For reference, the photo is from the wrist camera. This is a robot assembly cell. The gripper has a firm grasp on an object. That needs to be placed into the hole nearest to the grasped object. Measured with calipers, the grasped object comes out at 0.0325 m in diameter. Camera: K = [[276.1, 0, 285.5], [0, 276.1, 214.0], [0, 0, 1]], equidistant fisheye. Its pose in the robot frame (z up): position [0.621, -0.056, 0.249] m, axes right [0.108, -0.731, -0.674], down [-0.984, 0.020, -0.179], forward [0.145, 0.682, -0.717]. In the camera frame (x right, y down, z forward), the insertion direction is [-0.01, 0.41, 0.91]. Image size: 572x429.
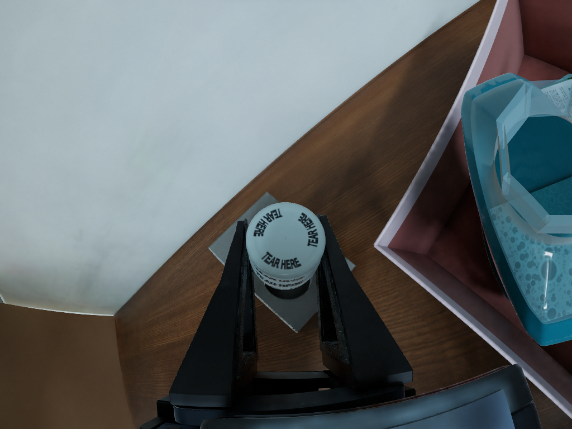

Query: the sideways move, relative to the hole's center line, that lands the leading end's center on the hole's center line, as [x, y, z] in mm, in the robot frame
[2.8, -0.9, -1.9]

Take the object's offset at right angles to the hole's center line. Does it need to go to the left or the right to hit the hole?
right

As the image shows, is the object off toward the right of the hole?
No

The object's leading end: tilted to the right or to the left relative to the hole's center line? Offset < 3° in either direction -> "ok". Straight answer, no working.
ok

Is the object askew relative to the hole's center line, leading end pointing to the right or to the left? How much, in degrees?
1° left

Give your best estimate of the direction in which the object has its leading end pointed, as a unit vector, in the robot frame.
[-0.25, 0.65, -0.72]

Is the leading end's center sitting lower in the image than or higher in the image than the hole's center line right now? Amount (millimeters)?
2.7 mm lower

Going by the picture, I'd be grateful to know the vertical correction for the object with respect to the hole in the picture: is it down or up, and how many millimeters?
Up, 2.7 mm
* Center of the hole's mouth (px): (287, 274)
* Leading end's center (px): (284, 258)
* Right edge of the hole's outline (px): (312, 274)
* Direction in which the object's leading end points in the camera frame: [-0.02, 0.39, 0.92]
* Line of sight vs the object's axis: 14°
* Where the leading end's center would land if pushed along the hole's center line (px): (284, 278)
